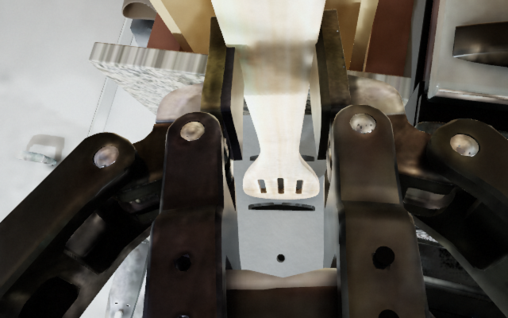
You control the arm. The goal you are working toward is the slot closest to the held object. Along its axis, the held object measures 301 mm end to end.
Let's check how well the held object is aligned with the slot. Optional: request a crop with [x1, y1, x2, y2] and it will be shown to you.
[190, 70, 340, 220]
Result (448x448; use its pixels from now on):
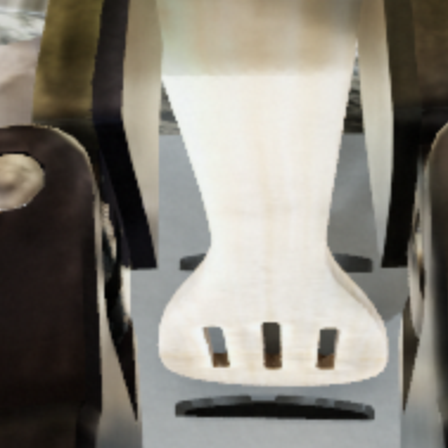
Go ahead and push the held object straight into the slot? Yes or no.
No. Tilt the held object's back end 4° toward the bottom of the picture, pivoting on its leading end. Move the held object 8 mm toward the bottom of the picture. Then slide it straight in.
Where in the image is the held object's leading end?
[273, 379]
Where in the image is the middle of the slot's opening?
[273, 406]
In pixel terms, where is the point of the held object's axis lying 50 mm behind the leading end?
[272, 341]
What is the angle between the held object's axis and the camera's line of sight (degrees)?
11°
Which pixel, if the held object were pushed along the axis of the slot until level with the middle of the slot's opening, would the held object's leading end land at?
[273, 380]
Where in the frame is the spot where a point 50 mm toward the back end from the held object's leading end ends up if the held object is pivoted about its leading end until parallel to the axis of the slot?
[268, 355]
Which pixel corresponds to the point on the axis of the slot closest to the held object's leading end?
[273, 406]
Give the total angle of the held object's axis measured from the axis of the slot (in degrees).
4°
